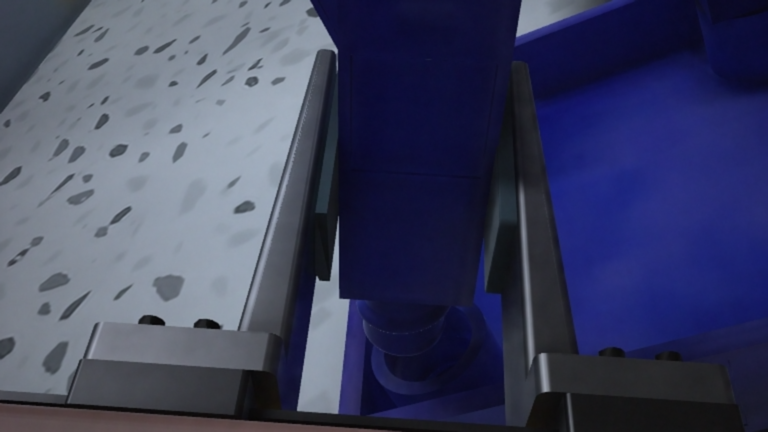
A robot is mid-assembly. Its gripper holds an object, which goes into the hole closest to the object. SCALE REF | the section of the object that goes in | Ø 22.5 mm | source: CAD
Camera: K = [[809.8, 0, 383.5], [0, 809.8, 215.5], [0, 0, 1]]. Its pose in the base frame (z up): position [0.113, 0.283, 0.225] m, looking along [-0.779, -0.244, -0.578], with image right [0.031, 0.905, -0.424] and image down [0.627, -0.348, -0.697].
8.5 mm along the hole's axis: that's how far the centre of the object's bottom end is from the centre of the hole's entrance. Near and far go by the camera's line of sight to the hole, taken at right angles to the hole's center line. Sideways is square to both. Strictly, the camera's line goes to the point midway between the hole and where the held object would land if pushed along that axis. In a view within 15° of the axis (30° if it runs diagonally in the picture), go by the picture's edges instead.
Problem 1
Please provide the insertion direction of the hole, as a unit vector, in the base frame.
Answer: [0.00, 0.00, -1.00]
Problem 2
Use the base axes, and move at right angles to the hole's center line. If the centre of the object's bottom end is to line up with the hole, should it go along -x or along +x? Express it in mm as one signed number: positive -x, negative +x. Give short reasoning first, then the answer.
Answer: Move right ≈ 3.0 mm, along [-0.35, 0.94, 0.00]
Move farther from the camera ≈ -1.1 mm, along [-0.94, -0.35, 0.00]
x: 3.0 × -0.35 + -1.1 × -0.94 = 0.0 mm
So: 0.0
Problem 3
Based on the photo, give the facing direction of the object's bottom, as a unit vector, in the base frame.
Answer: [-0.06, -0.45, -0.89]
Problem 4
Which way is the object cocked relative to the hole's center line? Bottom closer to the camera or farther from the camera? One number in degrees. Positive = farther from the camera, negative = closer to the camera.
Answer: 14
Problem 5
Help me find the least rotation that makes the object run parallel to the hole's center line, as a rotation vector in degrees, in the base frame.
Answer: [27, -4, 0]
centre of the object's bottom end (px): [403, 325]
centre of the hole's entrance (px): [427, 341]
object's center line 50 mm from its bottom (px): [414, 175]
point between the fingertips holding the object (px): [419, 97]
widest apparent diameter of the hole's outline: 95 px
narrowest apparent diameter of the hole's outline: 67 px
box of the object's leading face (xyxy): [363, 296, 442, 357]
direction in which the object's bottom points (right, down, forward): [-0.03, 0.74, 0.67]
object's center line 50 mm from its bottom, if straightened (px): [310, 186]
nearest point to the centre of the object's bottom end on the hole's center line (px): [414, 321]
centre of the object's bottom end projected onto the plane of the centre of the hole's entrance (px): [416, 345]
